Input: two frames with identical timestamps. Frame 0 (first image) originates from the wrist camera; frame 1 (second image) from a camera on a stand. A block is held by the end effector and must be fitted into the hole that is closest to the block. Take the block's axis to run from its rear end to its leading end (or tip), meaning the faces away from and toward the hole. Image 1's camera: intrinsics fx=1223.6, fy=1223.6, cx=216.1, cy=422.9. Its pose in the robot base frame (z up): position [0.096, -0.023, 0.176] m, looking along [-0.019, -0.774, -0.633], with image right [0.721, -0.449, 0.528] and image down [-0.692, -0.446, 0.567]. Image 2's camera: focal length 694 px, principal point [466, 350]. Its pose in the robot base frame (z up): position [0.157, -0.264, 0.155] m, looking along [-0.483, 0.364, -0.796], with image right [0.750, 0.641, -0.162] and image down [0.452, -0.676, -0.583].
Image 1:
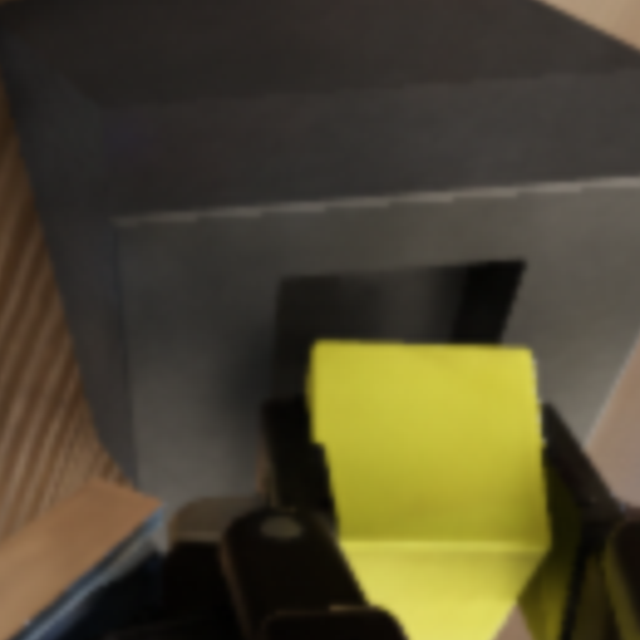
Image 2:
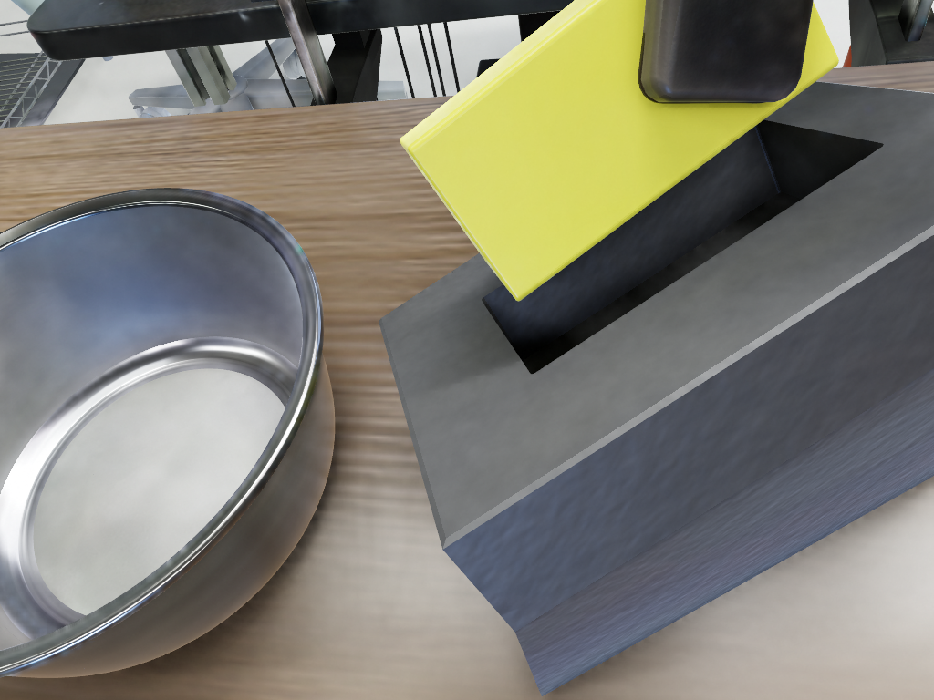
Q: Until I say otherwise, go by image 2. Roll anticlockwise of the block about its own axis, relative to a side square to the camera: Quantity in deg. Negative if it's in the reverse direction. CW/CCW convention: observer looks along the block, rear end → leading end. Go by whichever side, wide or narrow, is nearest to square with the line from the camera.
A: 15
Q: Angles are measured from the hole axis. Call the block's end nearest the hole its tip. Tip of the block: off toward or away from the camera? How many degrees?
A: Toward, 6°
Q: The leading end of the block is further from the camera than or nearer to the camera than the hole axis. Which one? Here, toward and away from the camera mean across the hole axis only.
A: further
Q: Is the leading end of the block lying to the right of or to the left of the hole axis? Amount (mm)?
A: right, 2 mm
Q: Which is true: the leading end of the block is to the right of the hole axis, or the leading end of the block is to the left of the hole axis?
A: right
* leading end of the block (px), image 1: [389, 448]
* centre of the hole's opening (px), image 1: [376, 401]
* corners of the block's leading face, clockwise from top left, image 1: [312, 338], [531, 344], [447, 531], [280, 527]
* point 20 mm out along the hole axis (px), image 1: [400, 510]
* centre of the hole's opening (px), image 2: [655, 232]
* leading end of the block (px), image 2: [642, 178]
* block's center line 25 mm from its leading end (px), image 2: [564, 49]
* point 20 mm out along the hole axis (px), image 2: [609, 134]
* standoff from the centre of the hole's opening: 10 mm
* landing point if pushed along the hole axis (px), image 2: [664, 226]
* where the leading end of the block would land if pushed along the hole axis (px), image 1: [377, 394]
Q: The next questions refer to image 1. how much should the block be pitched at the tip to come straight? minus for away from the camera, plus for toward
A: -2°
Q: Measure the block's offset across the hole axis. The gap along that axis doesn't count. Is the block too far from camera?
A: No
